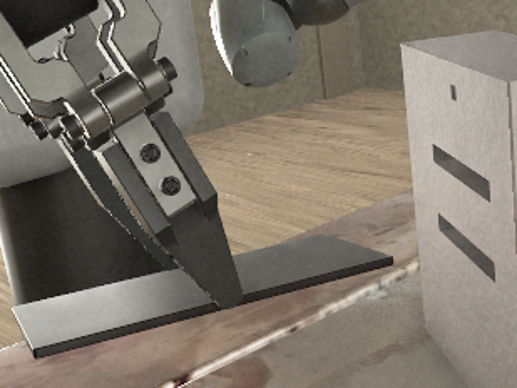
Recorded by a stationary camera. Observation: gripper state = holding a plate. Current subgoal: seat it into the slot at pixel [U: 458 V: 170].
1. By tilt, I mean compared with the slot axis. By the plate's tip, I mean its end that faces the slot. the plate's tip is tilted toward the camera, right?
no
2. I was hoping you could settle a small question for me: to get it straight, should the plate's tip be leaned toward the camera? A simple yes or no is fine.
Yes
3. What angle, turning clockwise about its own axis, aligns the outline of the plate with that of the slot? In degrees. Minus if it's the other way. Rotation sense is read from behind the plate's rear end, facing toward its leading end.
+7
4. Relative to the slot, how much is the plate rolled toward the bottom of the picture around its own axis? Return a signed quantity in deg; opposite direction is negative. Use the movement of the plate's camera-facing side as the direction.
-7
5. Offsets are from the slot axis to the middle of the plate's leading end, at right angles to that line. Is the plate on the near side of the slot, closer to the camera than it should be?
No
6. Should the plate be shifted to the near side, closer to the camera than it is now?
Yes
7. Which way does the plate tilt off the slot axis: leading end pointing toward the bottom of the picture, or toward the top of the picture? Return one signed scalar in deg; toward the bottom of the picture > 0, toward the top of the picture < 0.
-3
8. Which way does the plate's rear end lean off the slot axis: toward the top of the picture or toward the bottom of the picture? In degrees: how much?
down, 3°
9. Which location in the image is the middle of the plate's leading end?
(357, 248)
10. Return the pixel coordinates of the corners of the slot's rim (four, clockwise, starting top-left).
(432, 143), (489, 181), (490, 203), (433, 161)
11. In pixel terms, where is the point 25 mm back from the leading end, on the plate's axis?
(290, 264)
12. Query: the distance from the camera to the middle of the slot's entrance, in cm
29.6 cm
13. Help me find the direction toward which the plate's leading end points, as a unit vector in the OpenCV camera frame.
[0.88, -0.18, 0.43]
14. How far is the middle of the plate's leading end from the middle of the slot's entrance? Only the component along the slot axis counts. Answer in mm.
37 mm
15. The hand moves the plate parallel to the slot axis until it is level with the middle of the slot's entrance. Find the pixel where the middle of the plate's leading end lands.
(458, 229)
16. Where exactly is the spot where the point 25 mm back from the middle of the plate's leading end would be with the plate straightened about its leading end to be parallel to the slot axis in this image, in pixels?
(285, 260)
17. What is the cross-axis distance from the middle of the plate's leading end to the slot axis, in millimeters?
23 mm
